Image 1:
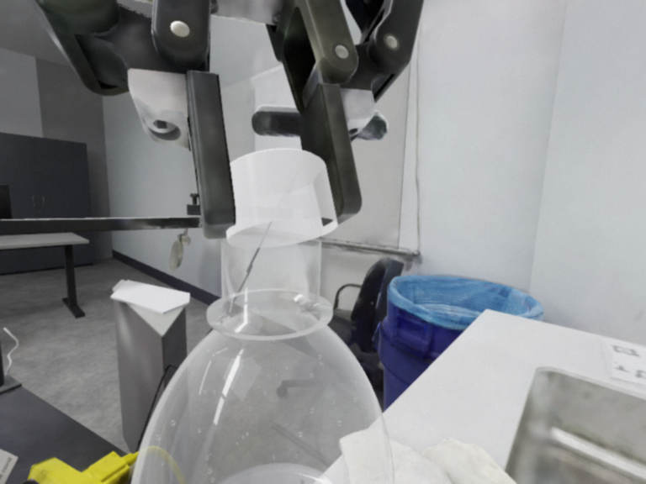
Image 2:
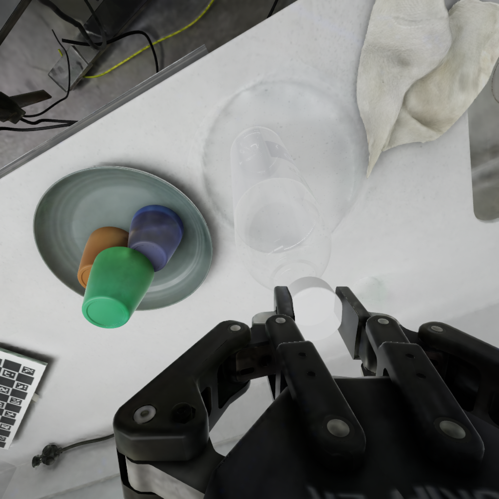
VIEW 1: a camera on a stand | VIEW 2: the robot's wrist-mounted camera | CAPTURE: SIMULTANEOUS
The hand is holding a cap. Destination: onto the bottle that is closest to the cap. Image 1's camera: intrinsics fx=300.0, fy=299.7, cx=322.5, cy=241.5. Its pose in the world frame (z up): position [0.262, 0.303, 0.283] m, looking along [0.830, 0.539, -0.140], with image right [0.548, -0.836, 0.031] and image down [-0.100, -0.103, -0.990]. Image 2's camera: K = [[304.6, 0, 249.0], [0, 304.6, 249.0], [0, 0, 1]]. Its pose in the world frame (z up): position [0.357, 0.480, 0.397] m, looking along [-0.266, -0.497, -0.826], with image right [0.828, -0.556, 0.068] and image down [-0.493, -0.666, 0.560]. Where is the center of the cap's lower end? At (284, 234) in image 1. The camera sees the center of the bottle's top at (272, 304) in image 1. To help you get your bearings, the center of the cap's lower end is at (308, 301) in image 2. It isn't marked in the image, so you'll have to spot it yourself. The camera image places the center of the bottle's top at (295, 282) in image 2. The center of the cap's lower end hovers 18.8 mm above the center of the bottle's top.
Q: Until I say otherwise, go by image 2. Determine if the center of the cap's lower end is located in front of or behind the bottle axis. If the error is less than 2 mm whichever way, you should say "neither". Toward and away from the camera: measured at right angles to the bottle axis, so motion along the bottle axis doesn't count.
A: neither
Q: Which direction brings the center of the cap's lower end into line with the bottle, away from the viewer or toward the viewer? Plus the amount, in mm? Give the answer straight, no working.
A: 0.5 mm away
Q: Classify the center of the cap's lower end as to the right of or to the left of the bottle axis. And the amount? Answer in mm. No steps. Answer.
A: 3.9 mm right
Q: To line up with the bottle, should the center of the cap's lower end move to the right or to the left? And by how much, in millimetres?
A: 3.9 mm left
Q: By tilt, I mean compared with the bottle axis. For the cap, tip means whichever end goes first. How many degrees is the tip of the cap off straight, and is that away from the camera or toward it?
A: 22°, away from the camera
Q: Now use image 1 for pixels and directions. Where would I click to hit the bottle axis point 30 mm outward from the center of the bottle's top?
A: (272, 192)
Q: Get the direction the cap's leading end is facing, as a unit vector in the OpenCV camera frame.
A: [0.18, 0.97, -0.18]
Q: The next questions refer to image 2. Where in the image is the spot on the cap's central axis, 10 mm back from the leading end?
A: (312, 308)
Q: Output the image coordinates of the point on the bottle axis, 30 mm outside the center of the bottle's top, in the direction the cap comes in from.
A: (306, 318)
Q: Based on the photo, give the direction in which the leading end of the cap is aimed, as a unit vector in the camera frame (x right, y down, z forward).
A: [0.01, -0.21, 0.98]
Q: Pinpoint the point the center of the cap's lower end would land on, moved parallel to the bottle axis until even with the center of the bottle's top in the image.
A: (301, 280)
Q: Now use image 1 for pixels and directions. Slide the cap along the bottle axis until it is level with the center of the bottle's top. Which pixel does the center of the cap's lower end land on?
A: (283, 301)
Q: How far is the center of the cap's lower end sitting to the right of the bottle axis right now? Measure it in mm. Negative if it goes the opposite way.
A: 3.1
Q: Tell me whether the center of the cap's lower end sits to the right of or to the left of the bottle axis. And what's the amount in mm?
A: 3.1 mm right
